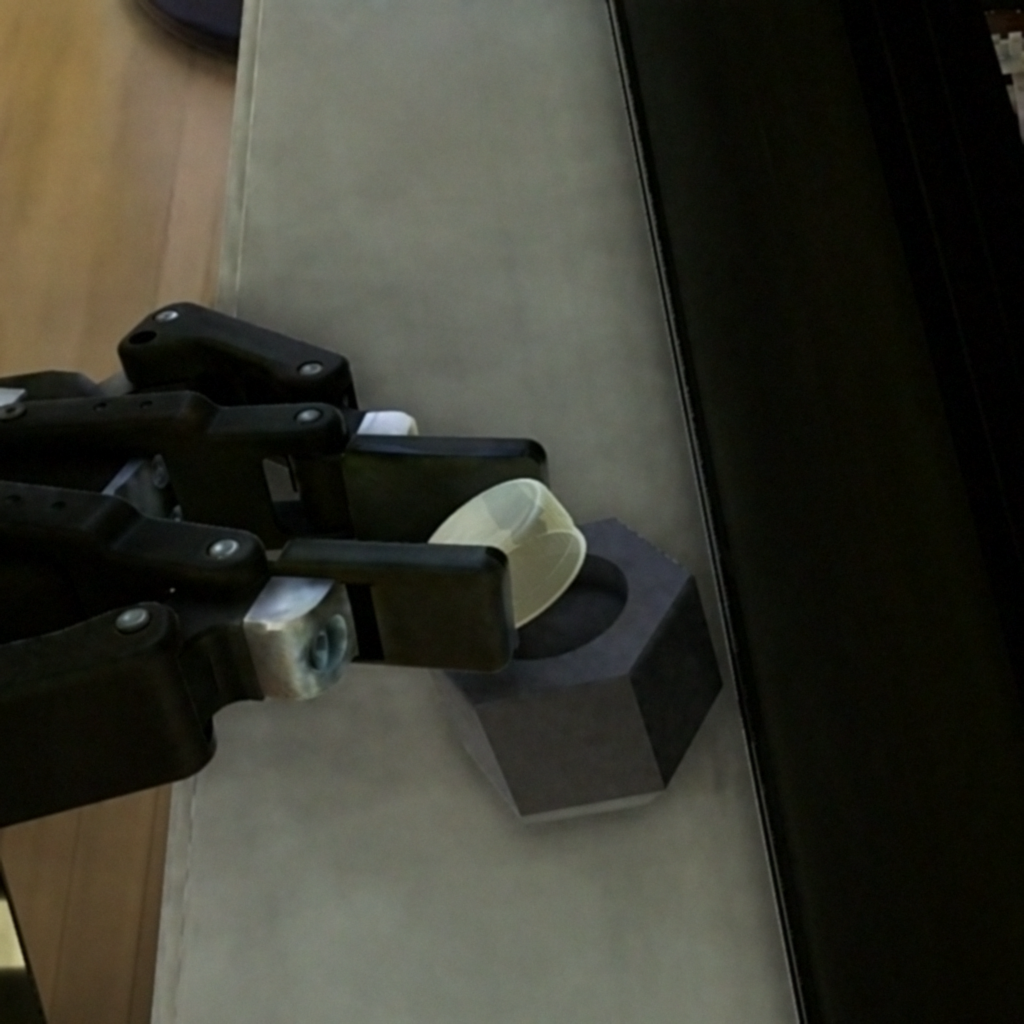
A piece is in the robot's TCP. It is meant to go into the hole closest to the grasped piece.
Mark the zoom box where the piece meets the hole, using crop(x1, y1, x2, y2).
crop(350, 430, 700, 780)
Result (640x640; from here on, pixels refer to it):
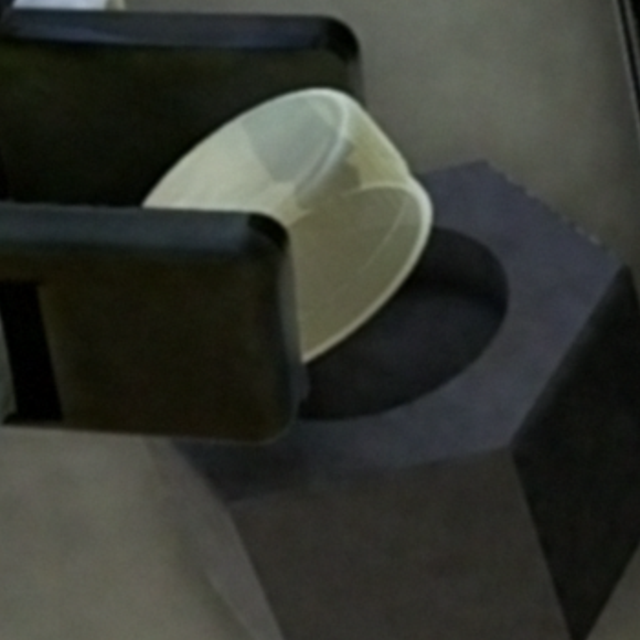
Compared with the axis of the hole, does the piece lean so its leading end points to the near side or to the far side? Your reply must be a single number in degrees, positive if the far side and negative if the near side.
-8
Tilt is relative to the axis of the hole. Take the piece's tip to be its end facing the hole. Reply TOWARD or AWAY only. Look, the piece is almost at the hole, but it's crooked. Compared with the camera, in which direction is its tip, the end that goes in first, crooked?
TOWARD
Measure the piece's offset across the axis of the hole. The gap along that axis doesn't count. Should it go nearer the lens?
No
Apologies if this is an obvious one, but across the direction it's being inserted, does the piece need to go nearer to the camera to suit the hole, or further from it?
further
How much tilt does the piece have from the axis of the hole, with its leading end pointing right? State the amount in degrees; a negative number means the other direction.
+16
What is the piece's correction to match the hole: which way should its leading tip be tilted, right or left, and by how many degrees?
Left, 16 degrees
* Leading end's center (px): (312, 278)
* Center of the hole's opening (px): (365, 317)
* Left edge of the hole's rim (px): (226, 367)
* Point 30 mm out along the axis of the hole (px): (276, 66)
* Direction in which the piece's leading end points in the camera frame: [0.56, 0.73, 0.40]
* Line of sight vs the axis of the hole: 53 degrees
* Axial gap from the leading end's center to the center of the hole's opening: 8.1 mm
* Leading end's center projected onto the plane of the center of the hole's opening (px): (335, 343)
